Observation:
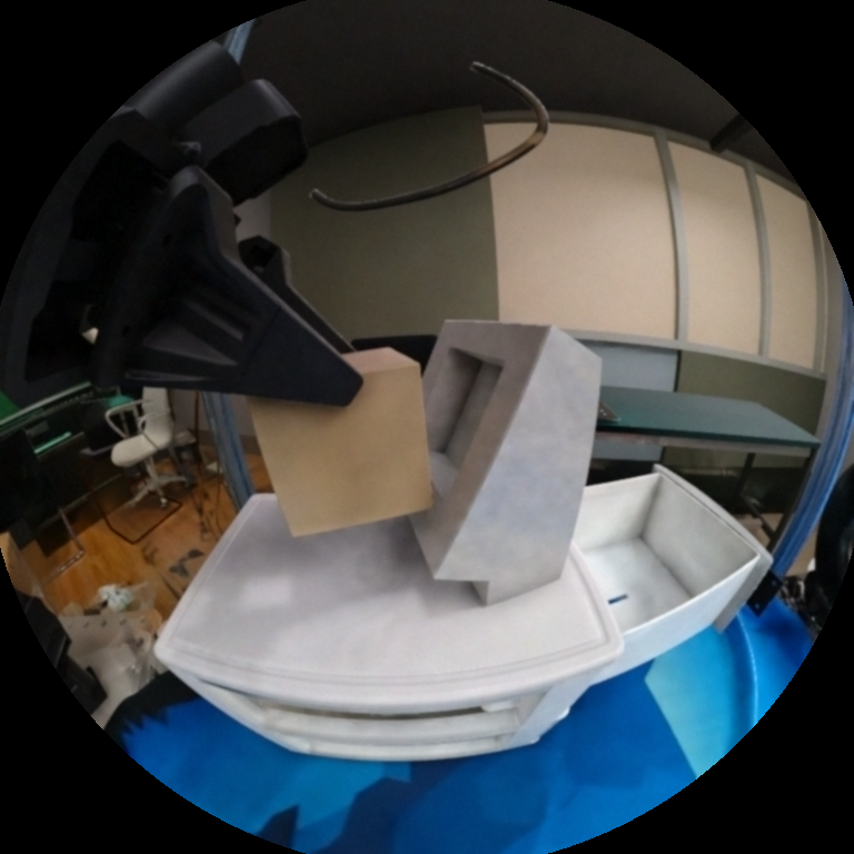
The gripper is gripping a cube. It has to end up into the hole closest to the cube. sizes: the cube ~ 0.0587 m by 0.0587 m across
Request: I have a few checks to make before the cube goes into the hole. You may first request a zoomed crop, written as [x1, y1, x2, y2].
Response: [180, 270, 580, 670]
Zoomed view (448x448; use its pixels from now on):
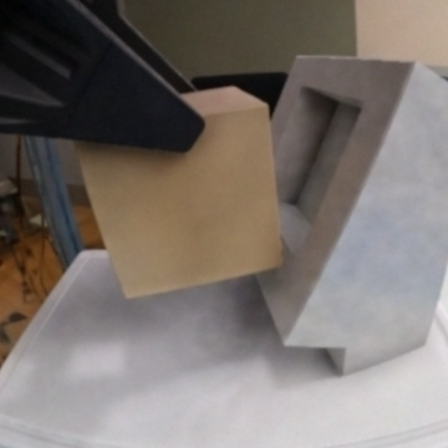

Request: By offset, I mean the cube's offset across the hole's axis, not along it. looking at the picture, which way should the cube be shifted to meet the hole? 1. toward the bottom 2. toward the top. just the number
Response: 2

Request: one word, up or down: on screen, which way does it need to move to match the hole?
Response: up

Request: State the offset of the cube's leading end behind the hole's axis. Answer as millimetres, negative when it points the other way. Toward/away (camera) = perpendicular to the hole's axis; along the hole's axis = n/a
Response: 2

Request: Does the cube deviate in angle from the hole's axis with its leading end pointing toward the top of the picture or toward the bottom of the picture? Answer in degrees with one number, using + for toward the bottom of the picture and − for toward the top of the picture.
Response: -27

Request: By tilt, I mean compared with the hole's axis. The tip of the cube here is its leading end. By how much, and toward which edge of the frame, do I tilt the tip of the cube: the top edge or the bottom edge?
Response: 27° toward the bottom edge

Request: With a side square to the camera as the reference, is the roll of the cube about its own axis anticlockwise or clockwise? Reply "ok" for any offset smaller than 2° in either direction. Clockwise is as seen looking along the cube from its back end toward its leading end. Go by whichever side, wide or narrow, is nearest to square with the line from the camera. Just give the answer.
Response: clockwise

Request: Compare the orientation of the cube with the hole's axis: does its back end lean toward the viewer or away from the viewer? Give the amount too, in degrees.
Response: 5° away

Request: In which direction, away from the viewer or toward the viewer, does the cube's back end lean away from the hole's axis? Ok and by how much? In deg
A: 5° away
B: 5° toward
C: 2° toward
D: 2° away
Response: A
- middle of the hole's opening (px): [300, 158]
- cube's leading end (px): [255, 165]
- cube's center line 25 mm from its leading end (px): [194, 177]
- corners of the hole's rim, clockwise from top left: [302, 85], [365, 101], [295, 259], [258, 196]
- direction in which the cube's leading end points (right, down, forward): [0.95, -0.19, 0.24]
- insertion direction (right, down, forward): [0.89, 0.27, 0.36]
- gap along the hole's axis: 17 mm
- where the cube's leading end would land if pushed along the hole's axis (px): [292, 177]
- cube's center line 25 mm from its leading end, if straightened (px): [196, 147]
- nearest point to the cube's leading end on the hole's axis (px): [263, 146]
